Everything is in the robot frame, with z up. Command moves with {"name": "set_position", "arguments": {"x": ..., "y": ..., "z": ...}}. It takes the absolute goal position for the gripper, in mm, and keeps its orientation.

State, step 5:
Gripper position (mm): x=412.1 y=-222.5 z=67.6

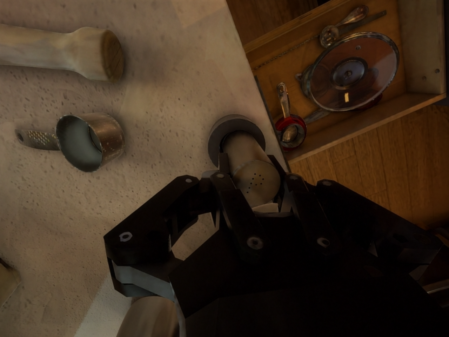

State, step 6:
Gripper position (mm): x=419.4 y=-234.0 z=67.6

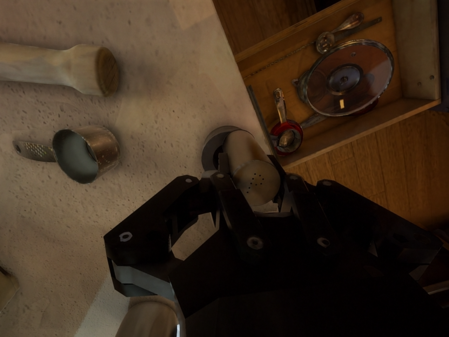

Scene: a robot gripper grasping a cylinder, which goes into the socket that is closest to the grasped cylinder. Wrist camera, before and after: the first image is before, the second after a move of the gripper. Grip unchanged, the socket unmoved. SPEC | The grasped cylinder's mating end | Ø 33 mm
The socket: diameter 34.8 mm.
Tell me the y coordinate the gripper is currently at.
-234.0

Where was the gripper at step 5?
x=412.1 y=-222.5 z=67.6
